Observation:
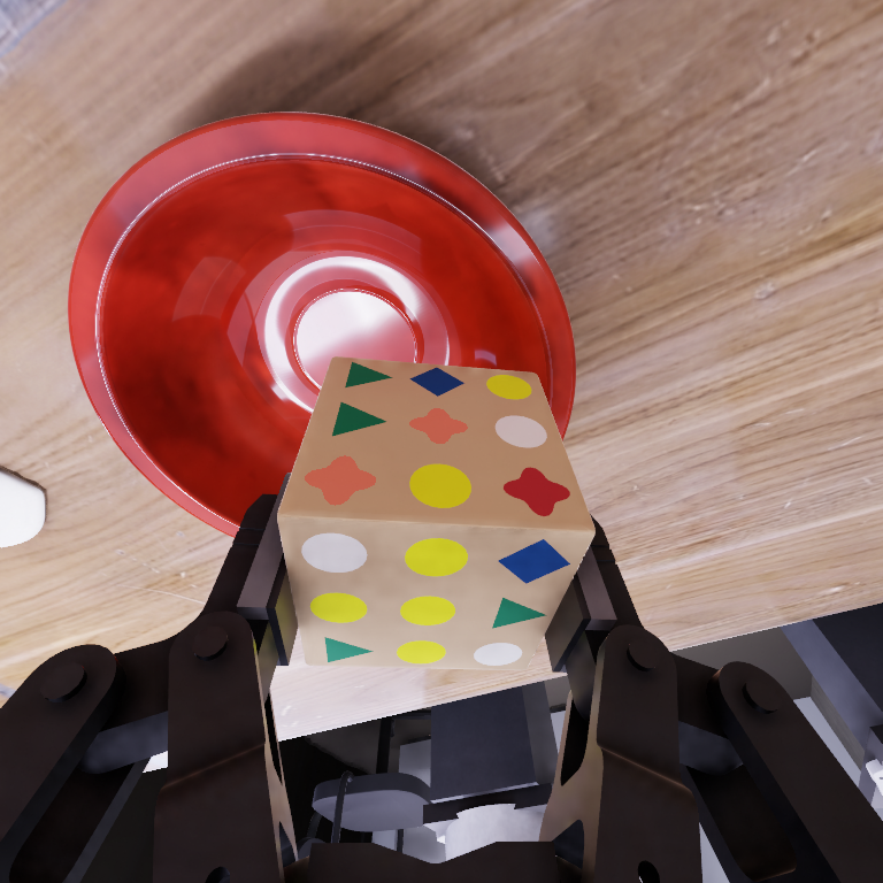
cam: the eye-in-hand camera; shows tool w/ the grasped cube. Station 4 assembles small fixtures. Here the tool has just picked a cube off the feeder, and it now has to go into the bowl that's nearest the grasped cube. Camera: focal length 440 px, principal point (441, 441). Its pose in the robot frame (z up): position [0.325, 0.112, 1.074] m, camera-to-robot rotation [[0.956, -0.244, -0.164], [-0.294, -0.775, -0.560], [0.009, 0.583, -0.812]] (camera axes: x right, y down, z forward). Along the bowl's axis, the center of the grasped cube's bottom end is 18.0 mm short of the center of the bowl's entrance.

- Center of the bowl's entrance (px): (334, 411)
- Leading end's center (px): (427, 442)
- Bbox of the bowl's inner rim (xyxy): [100, 157, 549, 553]
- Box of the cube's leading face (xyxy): [331, 354, 537, 508]
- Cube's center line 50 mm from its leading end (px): (427, 584)
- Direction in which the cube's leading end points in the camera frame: [-0.02, -0.63, 0.77]
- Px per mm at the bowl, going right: 3.0
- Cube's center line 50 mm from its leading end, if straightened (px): (424, 575)
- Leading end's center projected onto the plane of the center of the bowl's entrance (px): (428, 412)

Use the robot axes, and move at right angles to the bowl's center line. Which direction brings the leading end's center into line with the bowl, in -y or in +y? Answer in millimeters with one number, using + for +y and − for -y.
+9.9

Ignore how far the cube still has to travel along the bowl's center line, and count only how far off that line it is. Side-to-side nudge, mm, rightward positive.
-31.6 mm

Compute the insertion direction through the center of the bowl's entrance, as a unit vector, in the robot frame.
[0.00, 0.00, -1.00]

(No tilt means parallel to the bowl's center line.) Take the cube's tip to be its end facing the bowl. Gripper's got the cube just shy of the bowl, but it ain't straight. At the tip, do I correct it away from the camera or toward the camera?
Away

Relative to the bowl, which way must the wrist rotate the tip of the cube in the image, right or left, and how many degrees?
Right, 1.6 degrees

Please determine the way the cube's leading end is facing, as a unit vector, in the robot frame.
[0.00, 0.06, -1.00]

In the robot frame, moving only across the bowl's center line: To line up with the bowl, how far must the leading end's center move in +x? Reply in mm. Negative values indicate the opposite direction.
-30.9

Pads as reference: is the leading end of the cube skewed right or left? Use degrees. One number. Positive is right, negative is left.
-0.1
